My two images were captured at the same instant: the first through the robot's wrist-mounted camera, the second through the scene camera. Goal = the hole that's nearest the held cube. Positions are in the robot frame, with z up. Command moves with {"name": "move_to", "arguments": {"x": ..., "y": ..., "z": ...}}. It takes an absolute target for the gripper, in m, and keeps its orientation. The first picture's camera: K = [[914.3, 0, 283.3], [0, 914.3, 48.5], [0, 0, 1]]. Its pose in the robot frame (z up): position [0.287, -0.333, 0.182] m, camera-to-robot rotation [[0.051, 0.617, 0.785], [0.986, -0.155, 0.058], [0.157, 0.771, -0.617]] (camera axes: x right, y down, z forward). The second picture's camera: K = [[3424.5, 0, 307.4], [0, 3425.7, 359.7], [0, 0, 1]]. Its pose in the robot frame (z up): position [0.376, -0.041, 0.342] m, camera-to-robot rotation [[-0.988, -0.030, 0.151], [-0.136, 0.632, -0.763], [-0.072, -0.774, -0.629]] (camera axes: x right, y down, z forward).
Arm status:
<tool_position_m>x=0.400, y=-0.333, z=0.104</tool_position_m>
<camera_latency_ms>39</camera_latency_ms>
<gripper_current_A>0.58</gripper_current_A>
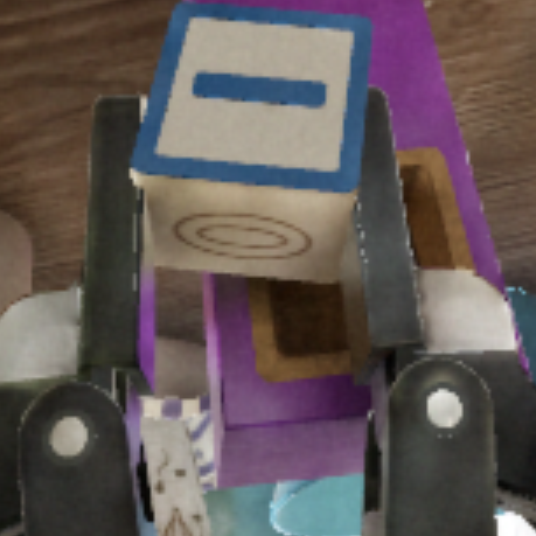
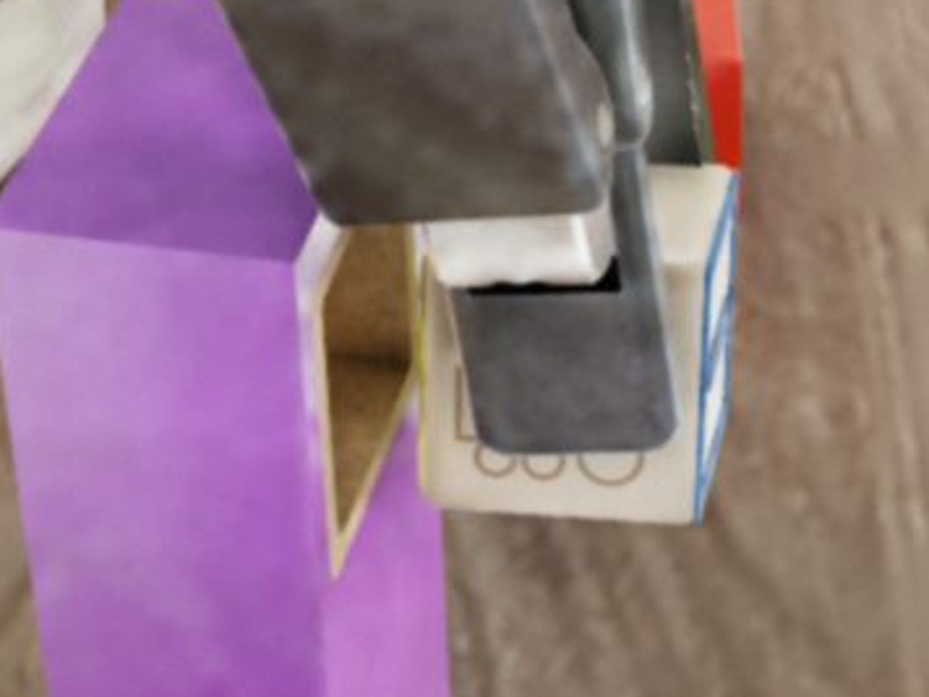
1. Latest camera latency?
39 ms
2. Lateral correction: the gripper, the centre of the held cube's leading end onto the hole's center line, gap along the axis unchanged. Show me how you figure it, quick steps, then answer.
Now at x=0.400, y=-0.333, z=0.104
Move by x=0.002, y=0.015, z=0.011
x: 0.400 + 0.002 = 0.402
y: -0.333 + 0.015 = -0.318
z: 0.104 + 0.011 = 0.115
So: {"name": "move_to", "arguments": {"x": 0.402, "y": -0.318, "z": 0.115}}
